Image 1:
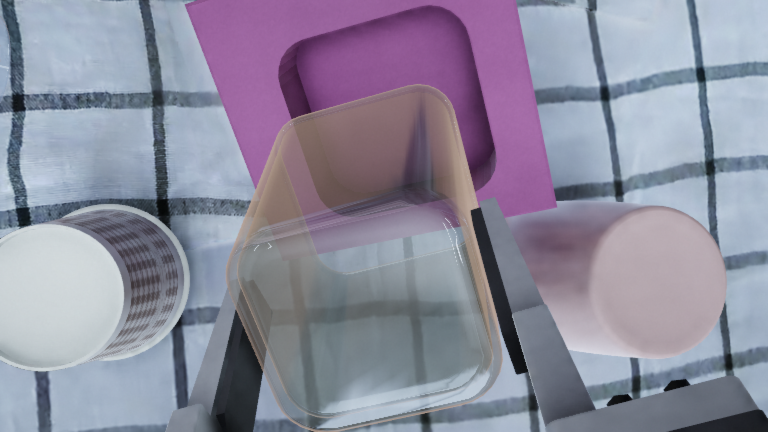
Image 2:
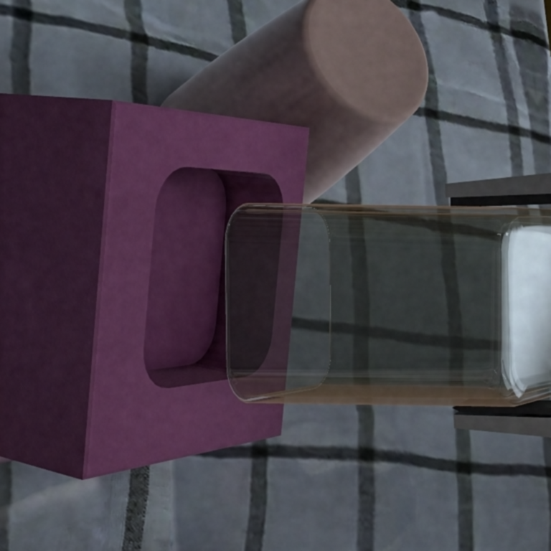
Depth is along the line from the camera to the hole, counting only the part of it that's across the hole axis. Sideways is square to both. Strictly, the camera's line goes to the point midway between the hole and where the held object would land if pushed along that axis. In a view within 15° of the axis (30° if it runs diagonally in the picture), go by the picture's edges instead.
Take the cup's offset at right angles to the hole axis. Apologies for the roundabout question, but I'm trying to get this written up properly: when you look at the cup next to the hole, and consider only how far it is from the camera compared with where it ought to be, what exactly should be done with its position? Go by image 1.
Move it closer to the camera
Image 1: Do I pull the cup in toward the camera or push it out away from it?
Pull it in toward the camera, 19.7 mm.
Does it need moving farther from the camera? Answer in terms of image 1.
No.
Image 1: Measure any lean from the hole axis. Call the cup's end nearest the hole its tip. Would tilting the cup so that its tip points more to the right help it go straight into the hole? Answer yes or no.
yes
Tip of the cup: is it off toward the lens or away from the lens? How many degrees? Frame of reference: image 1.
Away from the lens, 4°
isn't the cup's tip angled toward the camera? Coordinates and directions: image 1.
no
